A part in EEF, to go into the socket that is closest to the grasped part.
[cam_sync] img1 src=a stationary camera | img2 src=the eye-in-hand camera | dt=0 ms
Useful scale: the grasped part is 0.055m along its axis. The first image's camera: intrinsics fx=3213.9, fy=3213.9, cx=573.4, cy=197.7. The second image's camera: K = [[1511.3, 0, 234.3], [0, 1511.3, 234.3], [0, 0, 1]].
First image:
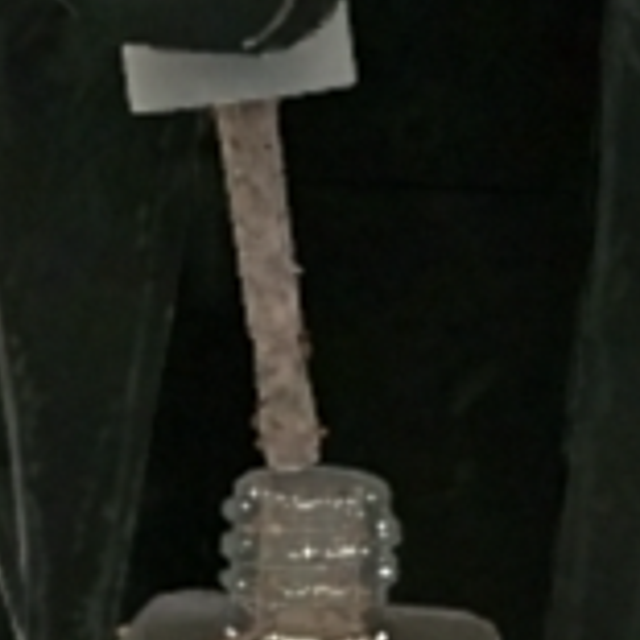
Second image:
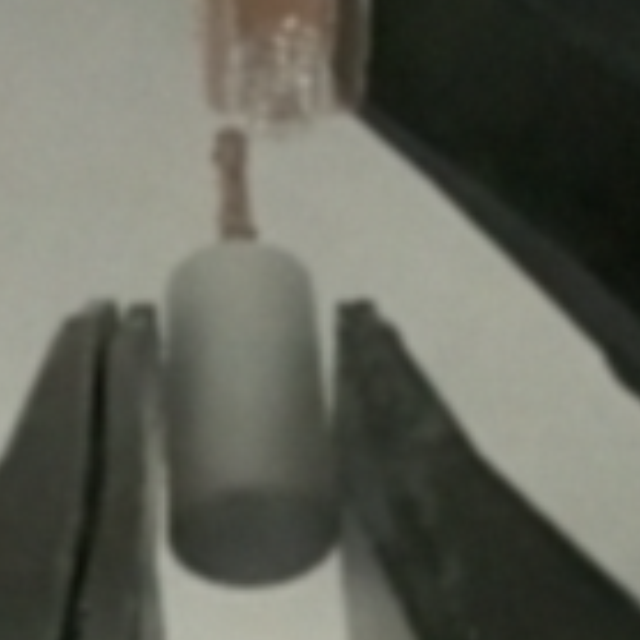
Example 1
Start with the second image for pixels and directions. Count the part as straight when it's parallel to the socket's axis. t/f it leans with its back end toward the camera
true

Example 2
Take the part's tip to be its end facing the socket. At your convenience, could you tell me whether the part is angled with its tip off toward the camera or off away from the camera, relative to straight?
Away

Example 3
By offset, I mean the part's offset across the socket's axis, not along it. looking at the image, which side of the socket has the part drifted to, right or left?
left

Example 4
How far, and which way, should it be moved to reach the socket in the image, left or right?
5.3 mm right

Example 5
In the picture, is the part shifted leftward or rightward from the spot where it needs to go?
It's shifted leftward.

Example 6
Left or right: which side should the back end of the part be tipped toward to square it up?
Left

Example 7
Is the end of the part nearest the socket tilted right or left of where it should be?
left

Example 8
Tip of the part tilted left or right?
Left
